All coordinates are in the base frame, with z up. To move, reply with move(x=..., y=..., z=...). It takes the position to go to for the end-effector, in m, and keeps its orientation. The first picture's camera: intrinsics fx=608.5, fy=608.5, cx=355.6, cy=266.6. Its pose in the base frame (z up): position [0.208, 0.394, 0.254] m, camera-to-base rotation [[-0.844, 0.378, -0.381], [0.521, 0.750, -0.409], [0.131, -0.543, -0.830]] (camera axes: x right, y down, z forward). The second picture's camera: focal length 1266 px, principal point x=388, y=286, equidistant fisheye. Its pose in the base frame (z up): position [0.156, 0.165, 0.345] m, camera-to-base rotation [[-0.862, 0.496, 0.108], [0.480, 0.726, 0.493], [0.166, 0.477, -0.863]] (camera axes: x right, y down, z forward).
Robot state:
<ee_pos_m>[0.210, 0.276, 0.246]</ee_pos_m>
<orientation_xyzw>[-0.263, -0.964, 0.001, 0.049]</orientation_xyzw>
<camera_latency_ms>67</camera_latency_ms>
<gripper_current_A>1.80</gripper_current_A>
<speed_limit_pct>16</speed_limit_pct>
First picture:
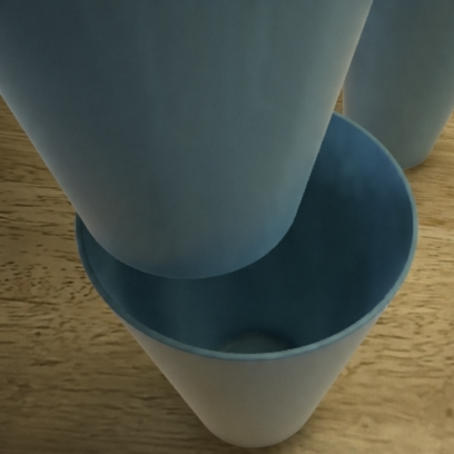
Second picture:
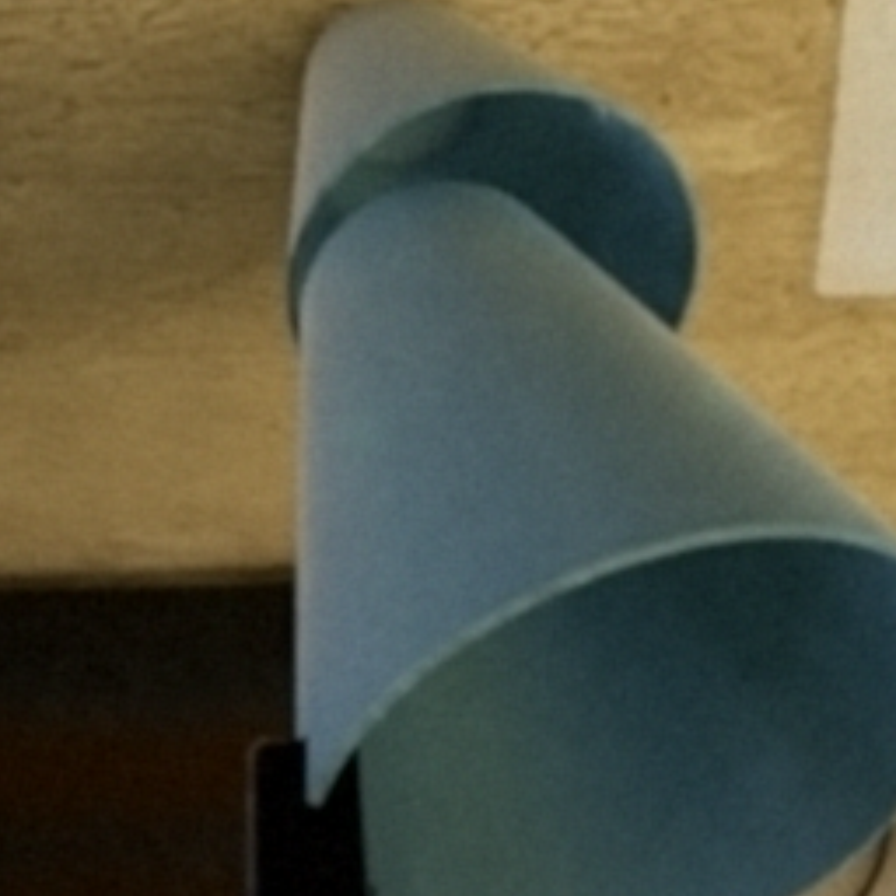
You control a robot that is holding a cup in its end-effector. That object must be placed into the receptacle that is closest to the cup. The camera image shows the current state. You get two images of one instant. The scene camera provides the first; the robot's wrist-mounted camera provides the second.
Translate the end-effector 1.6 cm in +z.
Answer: move(x=0.210, y=0.276, z=0.262)

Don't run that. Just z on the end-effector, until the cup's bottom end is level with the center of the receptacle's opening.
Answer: move(x=0.210, y=0.276, z=0.243)
